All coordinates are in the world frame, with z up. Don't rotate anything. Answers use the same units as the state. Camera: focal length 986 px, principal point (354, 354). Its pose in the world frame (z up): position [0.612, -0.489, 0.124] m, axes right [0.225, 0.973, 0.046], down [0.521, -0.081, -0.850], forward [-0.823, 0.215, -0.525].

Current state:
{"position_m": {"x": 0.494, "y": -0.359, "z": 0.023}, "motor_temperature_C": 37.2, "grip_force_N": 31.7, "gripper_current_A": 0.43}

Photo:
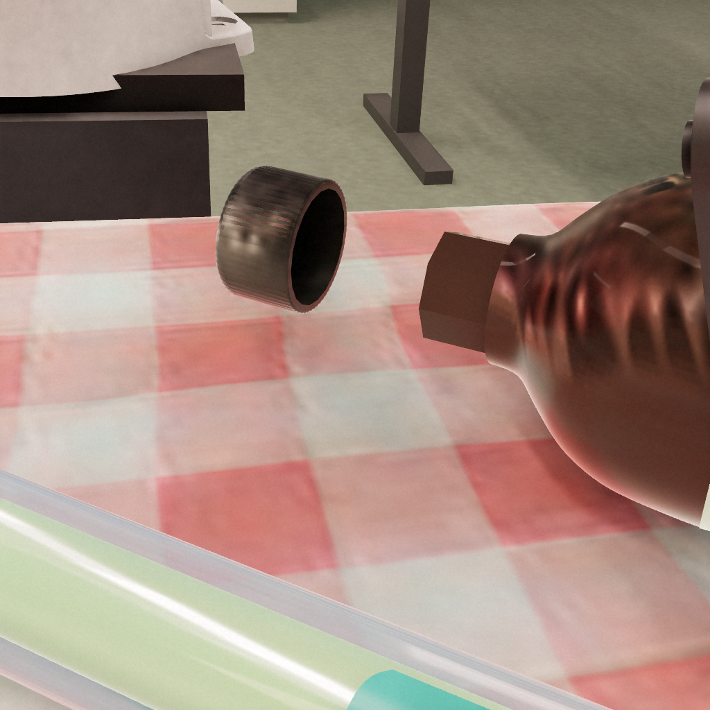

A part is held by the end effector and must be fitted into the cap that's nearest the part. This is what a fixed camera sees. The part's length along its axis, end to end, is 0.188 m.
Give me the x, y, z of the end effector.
{"x": 0.494, "y": -0.359, "z": 0.023}
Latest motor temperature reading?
37.2 C
